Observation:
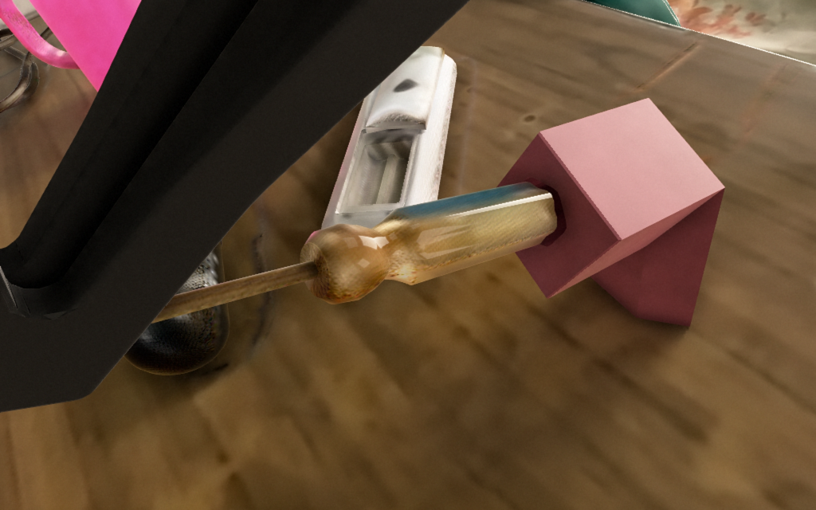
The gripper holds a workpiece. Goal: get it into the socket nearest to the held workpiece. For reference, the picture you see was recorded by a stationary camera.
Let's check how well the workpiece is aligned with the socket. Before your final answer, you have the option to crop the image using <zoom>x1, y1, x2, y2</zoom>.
<zoom>340, 120, 630, 410</zoom>
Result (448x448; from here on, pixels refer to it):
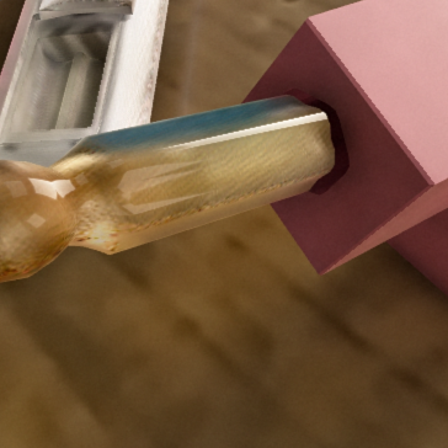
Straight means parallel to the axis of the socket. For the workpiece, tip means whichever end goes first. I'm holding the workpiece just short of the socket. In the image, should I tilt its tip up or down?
Up
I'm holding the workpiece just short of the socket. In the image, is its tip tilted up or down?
Down
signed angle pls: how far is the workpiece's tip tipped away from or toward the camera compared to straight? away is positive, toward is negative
+7°
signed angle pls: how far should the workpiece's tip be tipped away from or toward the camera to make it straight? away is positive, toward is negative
-7°
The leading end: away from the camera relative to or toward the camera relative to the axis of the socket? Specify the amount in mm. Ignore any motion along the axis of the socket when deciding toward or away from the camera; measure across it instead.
toward, 2 mm
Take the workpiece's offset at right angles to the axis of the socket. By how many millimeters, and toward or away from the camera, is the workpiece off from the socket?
2 mm toward the camera.
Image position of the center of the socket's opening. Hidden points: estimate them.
(305, 142)
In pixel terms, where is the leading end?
(308, 140)
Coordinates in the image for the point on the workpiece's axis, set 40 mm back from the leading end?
(83, 199)
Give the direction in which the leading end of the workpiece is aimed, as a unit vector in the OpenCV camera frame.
[0.77, -0.21, 0.60]
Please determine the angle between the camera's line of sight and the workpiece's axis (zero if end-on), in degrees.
39°
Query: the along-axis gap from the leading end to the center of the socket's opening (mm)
1 mm
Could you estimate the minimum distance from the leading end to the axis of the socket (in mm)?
2 mm
